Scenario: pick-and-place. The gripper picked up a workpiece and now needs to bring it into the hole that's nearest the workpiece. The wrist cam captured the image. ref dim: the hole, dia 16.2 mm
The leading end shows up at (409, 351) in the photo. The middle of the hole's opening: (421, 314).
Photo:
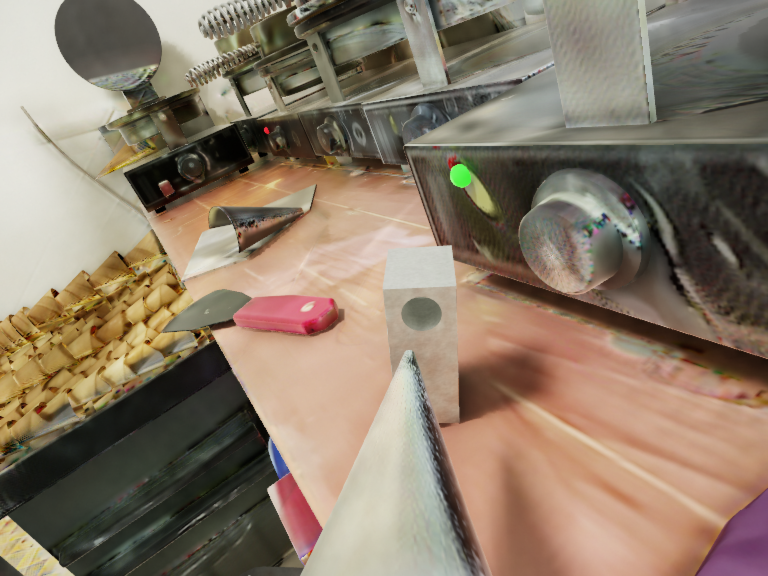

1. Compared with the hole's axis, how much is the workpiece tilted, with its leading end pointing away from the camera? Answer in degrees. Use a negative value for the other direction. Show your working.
If it were straight, the workpiece would be seen about 37° from end-on
It's seen about 36° from end-on
Its tail end leans 37 - 36 = 1° towards the camera, so its leading end points away from the camera
So: 1
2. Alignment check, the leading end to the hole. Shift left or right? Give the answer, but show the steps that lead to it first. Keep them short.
Leading end at (409, 351), hole at (421, 314)
Gap along the axis ≈ 19.0 mm
Pushed straight in, it lands at (410, 322)
Its miss has a component of 10.5 px left
Scale that way ≈ 2.48 px/mm
Offset = 10.5 / 2.48 = 4.2 mm
So: Right
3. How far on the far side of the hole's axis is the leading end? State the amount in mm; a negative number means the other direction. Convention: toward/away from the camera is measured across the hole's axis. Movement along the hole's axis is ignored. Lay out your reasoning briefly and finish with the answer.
Leading end at (409, 351), hole at (421, 314)
Gap along the axis ≈ 19.0 mm
Pushed straight in, it lands at (410, 322)
Its miss has a component of 8.8 px away from the camera
Scale that way ≈ 2.07 px/mm
Offset = 8.8 / 2.07 = 4.3 mm
So: 4.3
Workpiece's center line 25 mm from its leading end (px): (407, 396)
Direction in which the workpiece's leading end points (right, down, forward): [0.07, -0.48, 0.88]
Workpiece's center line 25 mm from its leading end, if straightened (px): (407, 397)
